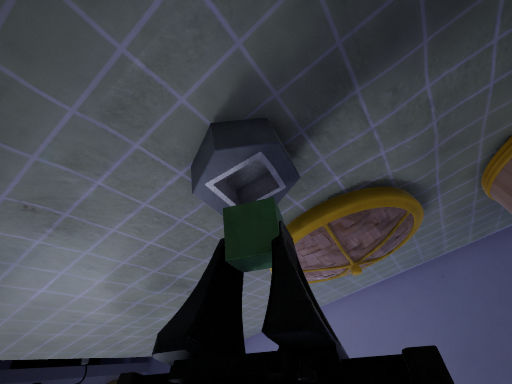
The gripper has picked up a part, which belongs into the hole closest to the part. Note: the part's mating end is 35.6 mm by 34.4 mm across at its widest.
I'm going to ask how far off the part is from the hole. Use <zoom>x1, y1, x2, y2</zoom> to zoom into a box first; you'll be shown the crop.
<zoom>160, 140, 310, 290</zoom>
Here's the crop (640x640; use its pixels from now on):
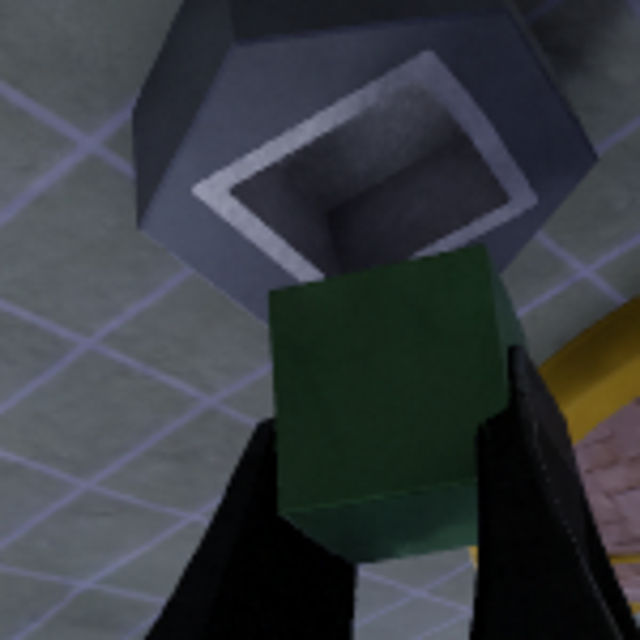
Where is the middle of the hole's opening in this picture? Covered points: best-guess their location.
[377, 195]
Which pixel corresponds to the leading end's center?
[405, 311]
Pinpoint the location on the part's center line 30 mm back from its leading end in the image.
[423, 488]
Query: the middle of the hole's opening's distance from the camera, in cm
17.0 cm
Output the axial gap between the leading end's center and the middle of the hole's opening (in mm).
19.0 mm
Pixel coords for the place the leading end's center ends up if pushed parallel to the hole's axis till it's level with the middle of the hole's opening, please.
[382, 228]
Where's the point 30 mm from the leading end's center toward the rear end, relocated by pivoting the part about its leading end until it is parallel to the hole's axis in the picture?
[449, 470]
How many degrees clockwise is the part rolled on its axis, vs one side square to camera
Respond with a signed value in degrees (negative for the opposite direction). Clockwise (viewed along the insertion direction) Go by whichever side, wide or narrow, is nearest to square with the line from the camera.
-14
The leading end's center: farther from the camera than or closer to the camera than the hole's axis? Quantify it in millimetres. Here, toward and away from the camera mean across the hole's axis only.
Farther, 8.7 mm
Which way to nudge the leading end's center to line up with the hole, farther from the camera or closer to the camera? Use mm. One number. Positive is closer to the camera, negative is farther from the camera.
8.7
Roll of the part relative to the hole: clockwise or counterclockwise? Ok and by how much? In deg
Clockwise, 11 degrees
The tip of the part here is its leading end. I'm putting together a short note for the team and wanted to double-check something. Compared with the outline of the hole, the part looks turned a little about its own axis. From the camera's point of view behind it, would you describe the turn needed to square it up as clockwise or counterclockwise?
Counterclockwise
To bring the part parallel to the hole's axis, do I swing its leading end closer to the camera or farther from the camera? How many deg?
Farther, 9 degrees
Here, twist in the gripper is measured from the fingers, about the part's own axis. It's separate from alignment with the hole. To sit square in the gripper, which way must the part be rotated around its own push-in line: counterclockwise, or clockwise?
It must be rotated counterclockwise, by 9 degrees.
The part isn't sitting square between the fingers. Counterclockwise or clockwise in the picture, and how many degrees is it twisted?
Clockwise, 9°
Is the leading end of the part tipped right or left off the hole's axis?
Right
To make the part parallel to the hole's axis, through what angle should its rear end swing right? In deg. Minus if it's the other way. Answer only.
9
